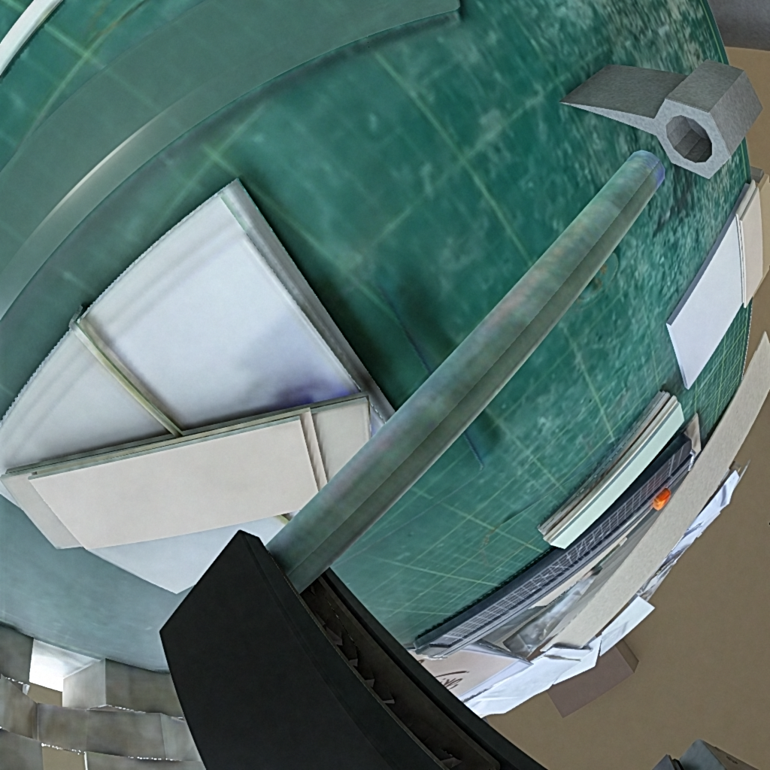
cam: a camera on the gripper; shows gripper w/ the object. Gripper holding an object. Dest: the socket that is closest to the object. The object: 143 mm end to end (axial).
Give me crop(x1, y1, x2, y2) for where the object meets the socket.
crop(530, 0, 770, 240)
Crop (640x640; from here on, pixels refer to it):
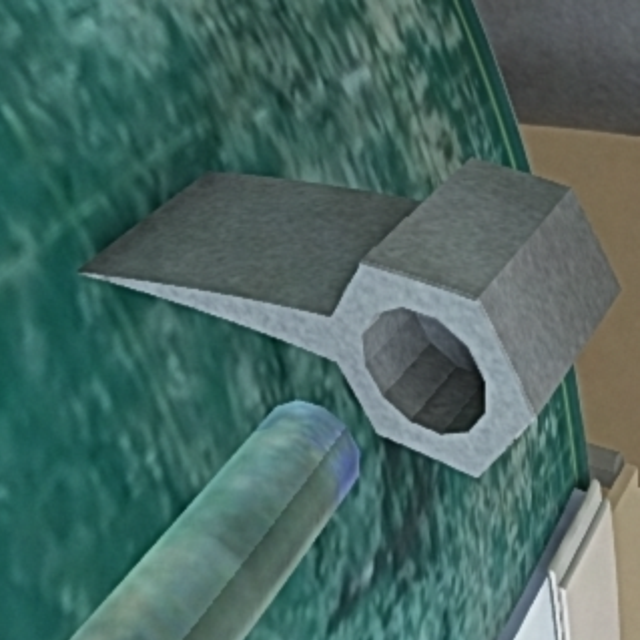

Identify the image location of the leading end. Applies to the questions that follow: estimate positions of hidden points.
x=316, y=442

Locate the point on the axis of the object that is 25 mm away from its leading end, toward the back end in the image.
x=208, y=581

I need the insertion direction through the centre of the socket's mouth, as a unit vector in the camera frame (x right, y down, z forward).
[0.71, -0.69, -0.16]

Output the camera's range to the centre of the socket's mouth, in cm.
12.3 cm

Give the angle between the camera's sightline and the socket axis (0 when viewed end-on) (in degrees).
40 degrees

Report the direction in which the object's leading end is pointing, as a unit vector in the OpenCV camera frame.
[0.69, -0.72, 0.08]

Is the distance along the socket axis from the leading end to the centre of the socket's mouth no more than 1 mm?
No

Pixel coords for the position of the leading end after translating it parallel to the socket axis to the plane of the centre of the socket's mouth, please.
x=423, y=326

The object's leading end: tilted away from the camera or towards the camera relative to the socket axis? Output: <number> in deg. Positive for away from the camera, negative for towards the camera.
13

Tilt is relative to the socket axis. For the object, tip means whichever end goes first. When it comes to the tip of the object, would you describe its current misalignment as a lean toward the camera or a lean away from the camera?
Away

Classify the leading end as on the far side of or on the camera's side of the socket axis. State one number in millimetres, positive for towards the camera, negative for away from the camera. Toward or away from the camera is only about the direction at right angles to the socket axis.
5

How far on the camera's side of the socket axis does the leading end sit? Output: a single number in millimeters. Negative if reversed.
5
